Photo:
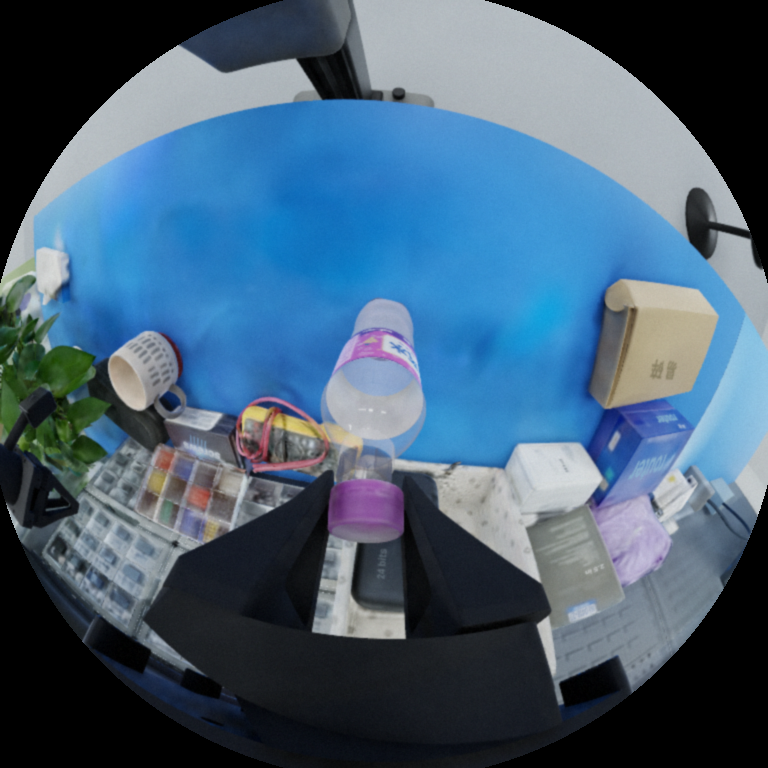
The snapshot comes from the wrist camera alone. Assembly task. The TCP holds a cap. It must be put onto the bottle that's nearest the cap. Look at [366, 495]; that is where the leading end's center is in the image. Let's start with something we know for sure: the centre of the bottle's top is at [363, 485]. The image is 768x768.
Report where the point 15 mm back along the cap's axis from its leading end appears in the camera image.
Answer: [365, 529]
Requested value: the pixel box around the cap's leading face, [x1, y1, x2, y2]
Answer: [330, 478, 403, 509]
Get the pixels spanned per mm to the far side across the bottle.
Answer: 1.4
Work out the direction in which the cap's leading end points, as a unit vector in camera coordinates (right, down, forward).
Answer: [0.00, -0.66, 0.75]
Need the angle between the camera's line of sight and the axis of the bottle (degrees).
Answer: 52 degrees
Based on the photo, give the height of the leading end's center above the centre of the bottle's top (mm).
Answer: 5.2 mm
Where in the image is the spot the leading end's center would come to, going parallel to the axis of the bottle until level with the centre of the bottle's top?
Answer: [367, 486]
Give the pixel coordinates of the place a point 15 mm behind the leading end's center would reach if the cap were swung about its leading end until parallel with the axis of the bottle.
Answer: [363, 526]
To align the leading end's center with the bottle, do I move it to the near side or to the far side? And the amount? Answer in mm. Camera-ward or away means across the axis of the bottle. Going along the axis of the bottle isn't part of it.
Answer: far side, 0.3 mm
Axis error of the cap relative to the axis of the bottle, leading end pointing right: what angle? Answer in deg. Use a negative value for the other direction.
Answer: -4
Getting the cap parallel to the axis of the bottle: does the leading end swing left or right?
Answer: right
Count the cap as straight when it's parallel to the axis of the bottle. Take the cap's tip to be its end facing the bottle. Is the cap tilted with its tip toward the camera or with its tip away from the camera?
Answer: It's tilted 11° with its tip toward the camera.
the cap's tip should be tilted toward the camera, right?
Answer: no
